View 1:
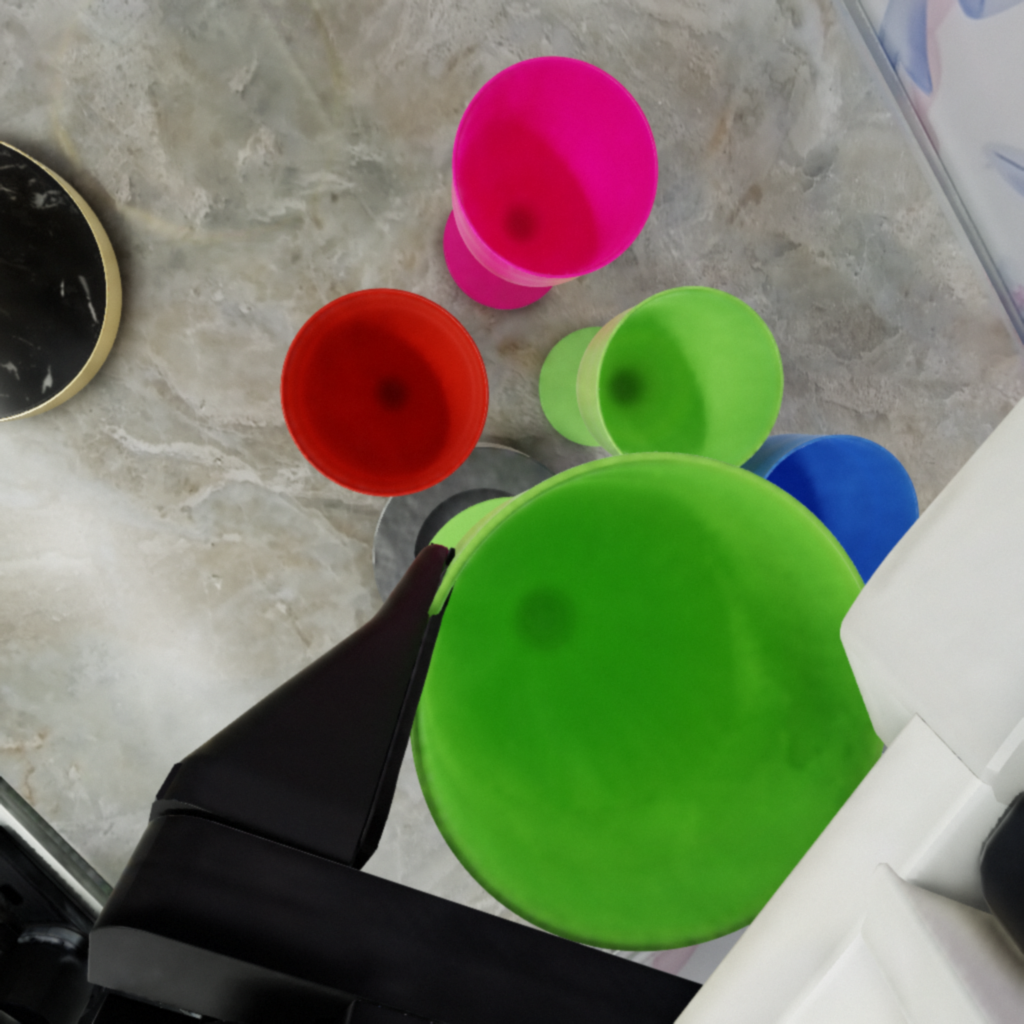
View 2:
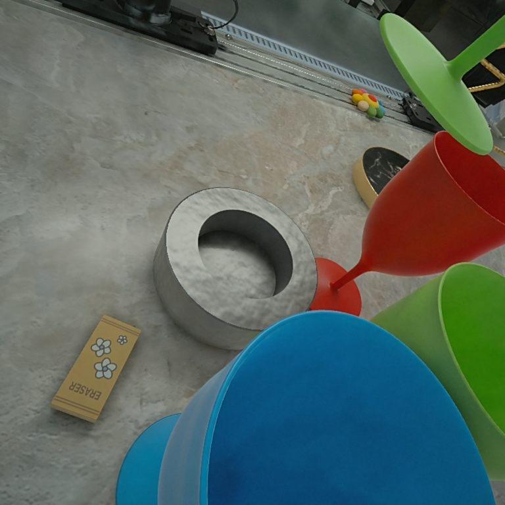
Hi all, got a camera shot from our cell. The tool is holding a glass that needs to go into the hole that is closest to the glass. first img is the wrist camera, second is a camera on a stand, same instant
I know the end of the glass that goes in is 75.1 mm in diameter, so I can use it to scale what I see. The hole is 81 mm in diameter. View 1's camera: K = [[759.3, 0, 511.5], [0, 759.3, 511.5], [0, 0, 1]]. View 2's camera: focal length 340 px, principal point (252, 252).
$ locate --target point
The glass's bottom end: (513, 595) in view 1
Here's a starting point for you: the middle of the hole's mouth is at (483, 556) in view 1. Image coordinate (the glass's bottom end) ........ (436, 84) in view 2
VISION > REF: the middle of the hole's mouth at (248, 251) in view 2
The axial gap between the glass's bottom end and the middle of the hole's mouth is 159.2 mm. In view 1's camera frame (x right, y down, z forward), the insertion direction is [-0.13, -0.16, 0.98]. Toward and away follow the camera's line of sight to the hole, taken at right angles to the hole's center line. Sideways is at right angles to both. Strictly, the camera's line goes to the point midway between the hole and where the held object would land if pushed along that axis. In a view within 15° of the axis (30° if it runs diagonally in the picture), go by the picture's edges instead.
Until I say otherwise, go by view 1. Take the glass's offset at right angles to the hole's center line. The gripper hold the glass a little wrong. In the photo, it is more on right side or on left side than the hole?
Left side

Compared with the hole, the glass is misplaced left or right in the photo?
Left

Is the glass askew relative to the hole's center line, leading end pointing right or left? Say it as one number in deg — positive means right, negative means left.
-1
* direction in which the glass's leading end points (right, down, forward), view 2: [-0.55, 0.41, 0.73]
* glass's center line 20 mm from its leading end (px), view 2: (484, 46)
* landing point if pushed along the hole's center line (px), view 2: (271, 261)
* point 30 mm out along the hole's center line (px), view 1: (488, 568)

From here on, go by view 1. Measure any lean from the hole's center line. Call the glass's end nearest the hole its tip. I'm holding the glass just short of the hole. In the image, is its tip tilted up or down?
Down

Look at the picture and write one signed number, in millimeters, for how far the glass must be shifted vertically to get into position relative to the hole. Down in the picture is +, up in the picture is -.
+20.2 mm

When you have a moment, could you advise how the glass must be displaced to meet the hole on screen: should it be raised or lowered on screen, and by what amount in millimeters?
Lowered, 20.2 mm
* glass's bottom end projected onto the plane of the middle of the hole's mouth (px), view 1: (476, 522)
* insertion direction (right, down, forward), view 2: [-0.42, 0.51, 0.75]
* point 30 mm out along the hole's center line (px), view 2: (265, 229)
